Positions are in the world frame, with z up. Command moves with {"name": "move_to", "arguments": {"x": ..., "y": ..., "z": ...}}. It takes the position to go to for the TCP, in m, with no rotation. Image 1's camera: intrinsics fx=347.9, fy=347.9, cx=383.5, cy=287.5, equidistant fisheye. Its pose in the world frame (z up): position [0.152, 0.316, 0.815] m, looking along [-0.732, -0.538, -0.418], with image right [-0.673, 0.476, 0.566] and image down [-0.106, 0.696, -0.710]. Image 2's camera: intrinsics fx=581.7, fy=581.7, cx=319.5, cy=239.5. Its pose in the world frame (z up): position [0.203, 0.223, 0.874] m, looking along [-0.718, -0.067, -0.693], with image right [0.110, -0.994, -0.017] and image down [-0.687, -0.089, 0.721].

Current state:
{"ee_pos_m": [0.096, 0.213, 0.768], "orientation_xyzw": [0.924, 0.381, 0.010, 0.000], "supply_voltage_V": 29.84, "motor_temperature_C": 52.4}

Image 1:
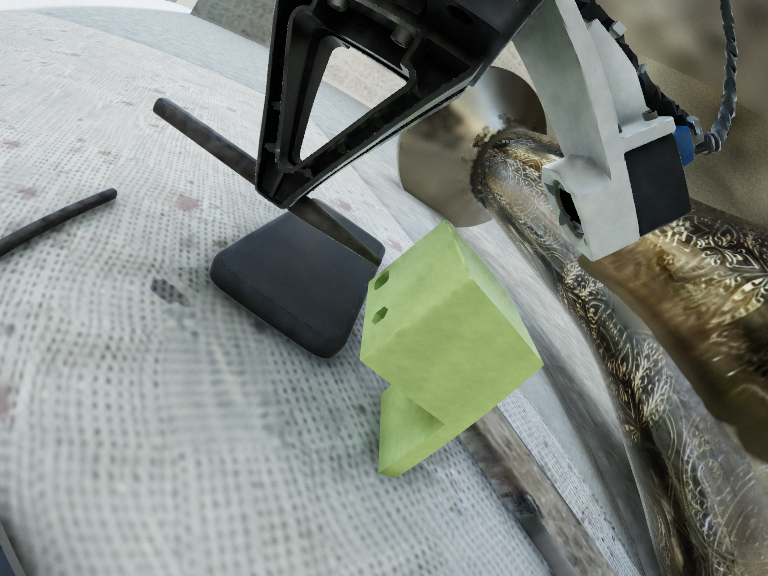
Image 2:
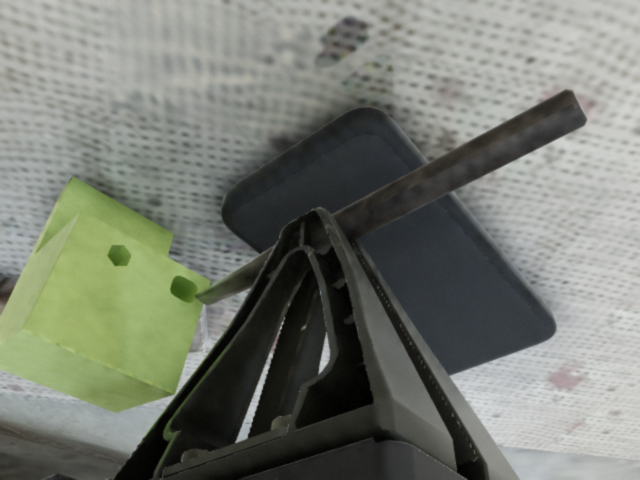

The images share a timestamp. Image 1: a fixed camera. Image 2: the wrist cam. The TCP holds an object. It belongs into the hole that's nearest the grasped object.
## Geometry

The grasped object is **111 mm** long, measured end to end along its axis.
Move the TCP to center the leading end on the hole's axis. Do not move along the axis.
{"name": "move_to", "arguments": {"x": 0.099, "y": 0.217, "z": 0.766}}
